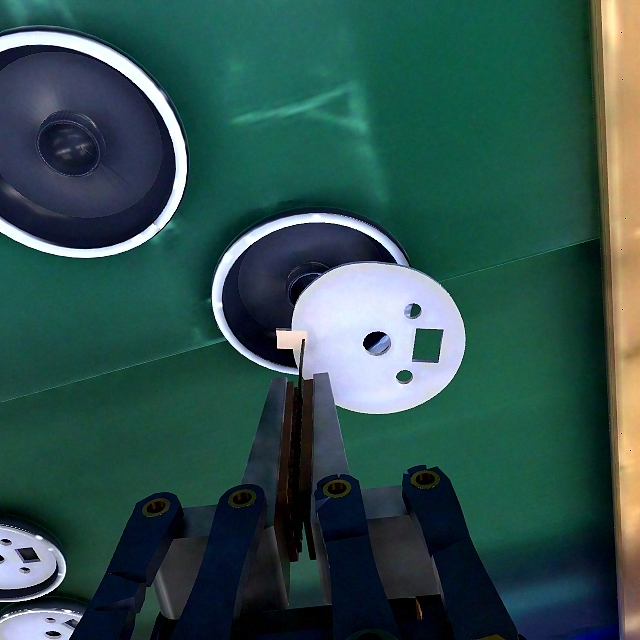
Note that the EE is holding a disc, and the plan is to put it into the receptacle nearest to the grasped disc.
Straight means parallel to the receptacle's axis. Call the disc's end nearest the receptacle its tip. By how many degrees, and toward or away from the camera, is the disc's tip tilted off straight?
10.7 degrees, away from the camera.

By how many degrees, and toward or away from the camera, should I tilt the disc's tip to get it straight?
10.7 degrees, toward the camera.

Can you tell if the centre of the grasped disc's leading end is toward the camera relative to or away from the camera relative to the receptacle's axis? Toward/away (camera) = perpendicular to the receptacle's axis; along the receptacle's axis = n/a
Away

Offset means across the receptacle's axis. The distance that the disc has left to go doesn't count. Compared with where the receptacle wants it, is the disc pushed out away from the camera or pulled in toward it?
Pushed out

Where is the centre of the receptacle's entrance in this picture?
(313, 301)

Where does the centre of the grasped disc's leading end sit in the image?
(370, 342)

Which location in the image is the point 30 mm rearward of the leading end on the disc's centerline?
(378, 396)

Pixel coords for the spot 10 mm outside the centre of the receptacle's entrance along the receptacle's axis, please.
(315, 320)

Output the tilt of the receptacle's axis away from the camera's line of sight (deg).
37.0 degrees

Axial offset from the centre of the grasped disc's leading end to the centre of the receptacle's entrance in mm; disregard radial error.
15.7 mm

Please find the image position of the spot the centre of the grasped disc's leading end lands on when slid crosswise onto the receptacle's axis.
(316, 331)

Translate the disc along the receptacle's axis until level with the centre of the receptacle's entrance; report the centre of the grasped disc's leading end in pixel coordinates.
(364, 311)

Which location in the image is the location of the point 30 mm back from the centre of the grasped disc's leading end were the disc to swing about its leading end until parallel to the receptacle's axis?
(382, 411)
